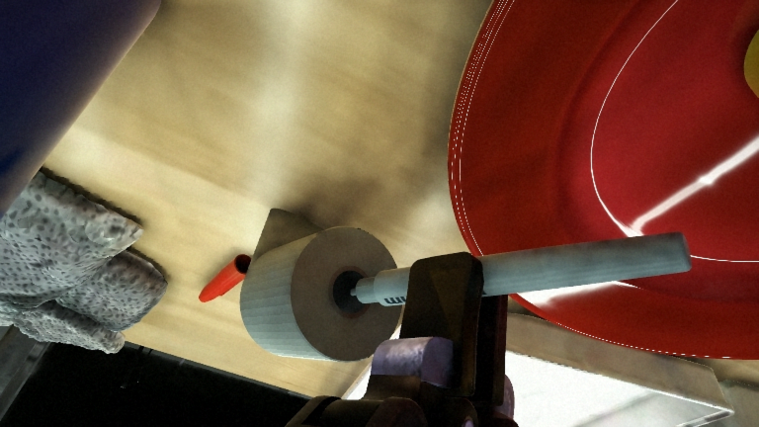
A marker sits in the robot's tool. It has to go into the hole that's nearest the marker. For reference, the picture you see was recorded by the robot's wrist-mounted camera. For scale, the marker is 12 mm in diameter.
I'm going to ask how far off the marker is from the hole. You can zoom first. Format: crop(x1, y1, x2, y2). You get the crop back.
crop(290, 220, 440, 370)
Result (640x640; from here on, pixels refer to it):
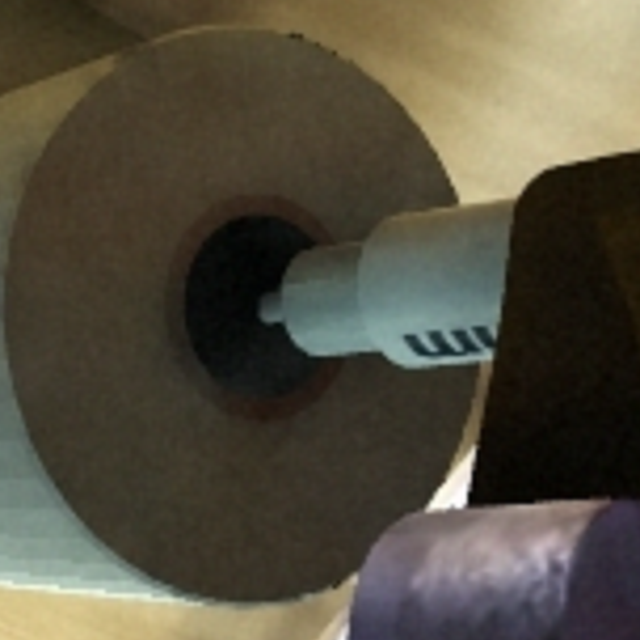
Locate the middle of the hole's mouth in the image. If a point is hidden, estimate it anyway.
[262, 305]
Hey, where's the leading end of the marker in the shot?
[261, 309]
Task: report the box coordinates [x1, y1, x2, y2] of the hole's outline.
[183, 214, 337, 399]
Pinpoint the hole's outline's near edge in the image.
[184, 316]
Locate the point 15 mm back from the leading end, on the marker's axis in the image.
[392, 292]
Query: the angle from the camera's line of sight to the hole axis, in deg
33
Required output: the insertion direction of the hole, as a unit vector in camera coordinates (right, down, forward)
[-0.59, 0.21, 0.78]
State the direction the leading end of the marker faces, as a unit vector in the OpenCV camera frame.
[-0.75, 0.20, 0.63]
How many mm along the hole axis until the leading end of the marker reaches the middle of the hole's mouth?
1 mm
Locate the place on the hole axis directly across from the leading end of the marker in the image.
[270, 304]
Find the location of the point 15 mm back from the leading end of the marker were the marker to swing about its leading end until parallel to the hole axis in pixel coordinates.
[362, 295]
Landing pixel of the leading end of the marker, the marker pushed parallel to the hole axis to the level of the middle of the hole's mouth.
[253, 310]
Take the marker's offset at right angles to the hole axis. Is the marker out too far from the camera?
No
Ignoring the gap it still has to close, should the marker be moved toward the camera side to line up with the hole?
No
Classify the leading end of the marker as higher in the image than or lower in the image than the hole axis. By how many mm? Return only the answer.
0 mm
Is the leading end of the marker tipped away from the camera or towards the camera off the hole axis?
Towards
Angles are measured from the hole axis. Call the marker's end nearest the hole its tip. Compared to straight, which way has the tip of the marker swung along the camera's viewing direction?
Toward the camera
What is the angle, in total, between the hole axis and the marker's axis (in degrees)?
13
